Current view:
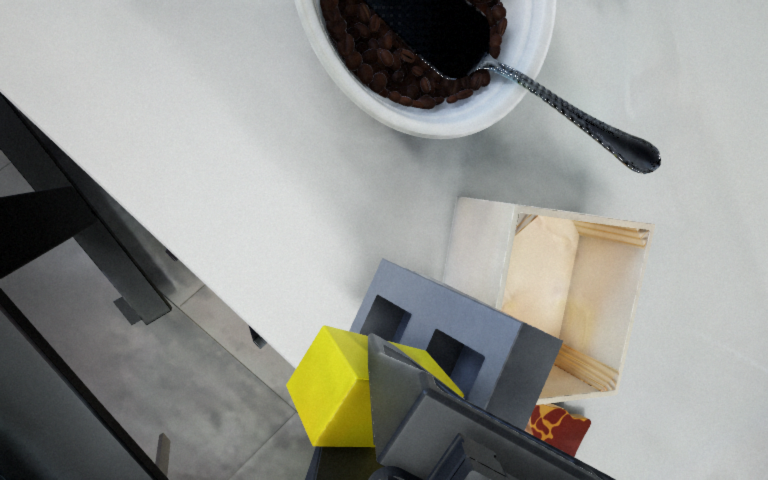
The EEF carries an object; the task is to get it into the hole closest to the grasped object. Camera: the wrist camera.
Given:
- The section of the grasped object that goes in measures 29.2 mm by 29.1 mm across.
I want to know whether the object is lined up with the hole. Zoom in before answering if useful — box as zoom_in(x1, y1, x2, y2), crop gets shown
zoom_in(240, 180, 540, 480)
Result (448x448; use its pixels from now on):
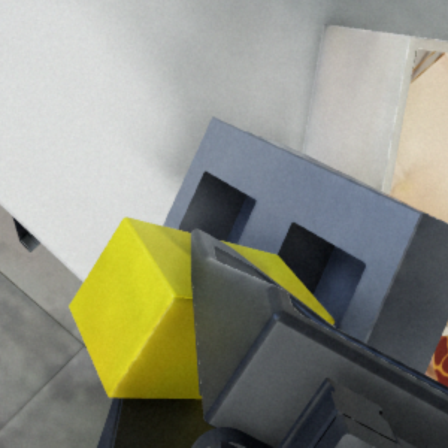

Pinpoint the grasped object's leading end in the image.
[279, 324]

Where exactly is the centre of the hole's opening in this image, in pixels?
[306, 287]

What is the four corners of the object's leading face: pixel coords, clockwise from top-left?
[277, 253], [337, 321], [280, 401], [228, 326]

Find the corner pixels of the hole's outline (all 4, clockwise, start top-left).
[292, 220], [367, 264], [322, 363], [253, 308]

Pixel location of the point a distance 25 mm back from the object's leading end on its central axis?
[220, 316]

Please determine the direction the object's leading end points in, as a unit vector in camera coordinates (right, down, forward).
[0.70, 0.32, 0.64]

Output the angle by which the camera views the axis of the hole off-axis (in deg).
36

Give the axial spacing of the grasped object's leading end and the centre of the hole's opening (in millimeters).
4

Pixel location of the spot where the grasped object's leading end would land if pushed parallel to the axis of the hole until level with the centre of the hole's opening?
[287, 325]

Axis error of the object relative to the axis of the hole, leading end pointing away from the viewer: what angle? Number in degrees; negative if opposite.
-1

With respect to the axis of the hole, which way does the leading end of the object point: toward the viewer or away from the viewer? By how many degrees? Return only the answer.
1° toward

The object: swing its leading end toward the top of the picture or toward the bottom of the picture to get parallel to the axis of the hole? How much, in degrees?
1° down

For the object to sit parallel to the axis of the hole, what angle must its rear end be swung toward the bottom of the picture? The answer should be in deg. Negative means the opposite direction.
-1

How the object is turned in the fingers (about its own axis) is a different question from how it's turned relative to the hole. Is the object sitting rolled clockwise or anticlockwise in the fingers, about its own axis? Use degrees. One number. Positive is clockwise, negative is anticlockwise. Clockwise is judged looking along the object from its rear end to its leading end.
1

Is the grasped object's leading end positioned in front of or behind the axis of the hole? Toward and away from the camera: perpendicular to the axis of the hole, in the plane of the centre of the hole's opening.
behind

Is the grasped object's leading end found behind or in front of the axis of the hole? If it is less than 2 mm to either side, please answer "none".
behind

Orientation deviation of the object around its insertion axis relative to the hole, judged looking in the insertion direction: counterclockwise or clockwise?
clockwise

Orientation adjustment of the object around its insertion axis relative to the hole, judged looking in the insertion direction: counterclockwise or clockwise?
counterclockwise

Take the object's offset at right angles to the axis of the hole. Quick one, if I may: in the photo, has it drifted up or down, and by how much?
Down, 12 mm
